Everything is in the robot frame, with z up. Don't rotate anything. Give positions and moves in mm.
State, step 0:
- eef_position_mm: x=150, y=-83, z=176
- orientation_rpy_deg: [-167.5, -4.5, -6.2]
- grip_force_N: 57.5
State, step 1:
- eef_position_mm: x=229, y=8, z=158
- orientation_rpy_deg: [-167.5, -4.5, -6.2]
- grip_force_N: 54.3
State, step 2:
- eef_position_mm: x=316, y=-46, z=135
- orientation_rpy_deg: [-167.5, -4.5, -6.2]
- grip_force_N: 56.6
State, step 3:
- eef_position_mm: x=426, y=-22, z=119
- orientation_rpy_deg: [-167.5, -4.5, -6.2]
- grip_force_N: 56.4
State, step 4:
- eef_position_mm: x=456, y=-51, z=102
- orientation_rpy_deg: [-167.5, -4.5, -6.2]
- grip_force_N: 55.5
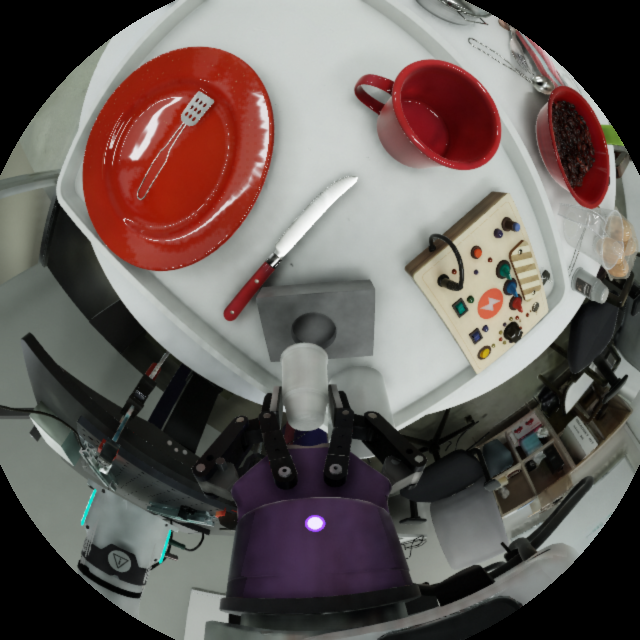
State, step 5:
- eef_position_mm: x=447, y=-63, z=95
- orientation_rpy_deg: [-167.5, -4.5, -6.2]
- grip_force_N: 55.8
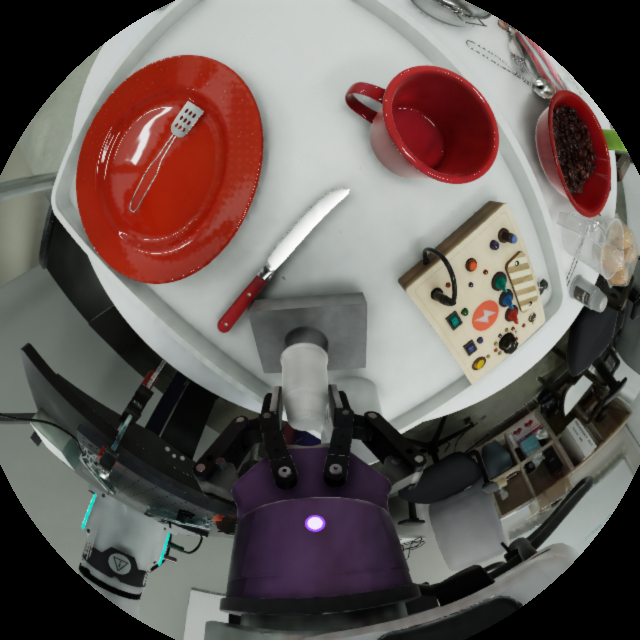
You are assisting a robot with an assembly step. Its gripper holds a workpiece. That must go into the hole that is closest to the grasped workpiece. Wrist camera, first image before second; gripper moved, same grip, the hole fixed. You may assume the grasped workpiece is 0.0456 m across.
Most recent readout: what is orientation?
[-167.5, -4.5, -6.2]
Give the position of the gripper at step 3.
x=426, y=-22, z=119
